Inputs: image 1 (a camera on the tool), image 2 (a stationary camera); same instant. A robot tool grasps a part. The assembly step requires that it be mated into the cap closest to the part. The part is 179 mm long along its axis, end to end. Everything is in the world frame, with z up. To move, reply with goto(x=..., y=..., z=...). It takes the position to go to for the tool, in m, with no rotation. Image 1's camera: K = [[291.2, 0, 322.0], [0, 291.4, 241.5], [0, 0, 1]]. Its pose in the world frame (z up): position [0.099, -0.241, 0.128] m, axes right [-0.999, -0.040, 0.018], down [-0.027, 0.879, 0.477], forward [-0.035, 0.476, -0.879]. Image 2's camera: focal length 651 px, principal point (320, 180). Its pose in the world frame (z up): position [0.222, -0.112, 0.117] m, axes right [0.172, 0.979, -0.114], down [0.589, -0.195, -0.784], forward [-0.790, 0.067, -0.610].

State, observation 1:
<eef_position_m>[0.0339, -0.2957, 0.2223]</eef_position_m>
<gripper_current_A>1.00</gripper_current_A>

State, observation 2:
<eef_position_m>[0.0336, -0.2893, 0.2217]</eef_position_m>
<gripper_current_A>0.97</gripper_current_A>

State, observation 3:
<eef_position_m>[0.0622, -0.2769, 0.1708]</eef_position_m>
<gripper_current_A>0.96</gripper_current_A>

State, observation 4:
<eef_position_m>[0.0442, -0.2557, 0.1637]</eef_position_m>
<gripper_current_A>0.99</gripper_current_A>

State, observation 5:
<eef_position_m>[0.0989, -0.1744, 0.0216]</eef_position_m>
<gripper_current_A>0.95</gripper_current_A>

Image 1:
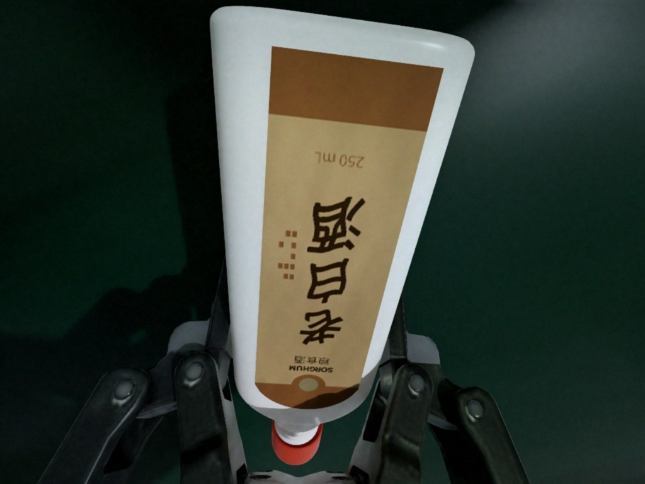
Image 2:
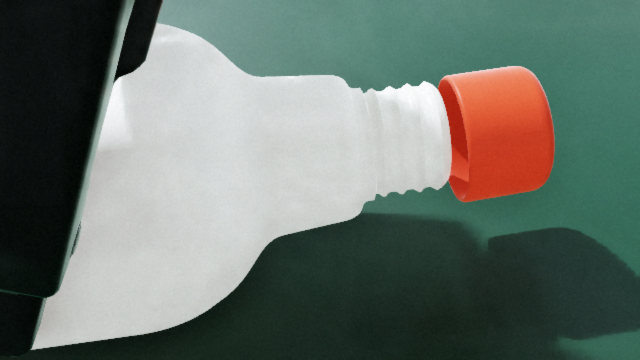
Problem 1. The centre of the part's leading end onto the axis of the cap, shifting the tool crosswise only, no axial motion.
goto(x=0.0982, y=-0.1744, z=0.0192)

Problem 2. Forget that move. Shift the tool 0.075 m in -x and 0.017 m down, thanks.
goto(x=0.0239, y=-0.1744, z=0.0046)
